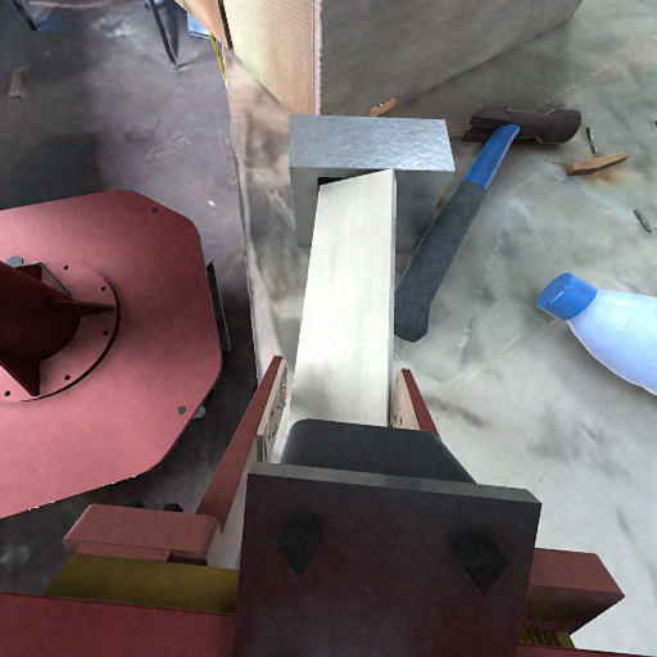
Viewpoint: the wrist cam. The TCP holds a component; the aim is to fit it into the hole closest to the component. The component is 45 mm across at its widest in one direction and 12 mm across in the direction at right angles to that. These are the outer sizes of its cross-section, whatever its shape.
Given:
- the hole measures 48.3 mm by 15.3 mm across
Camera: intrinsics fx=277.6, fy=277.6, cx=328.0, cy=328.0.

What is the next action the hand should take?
Swing the component's back end 6° right, pivoting on its leading end. Twist it 23° clockwise, as seen from its back end. Move the component 5.1 mm away from the camera. Then guide it straight in.

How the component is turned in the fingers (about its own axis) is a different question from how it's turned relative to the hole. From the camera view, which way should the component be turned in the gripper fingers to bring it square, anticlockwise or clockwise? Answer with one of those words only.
clockwise
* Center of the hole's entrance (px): [355, 188]
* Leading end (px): [357, 184]
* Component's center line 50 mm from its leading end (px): [351, 255]
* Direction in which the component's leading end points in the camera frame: [0.09, -0.94, 0.32]
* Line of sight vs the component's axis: 43°
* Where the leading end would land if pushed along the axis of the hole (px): [357, 181]
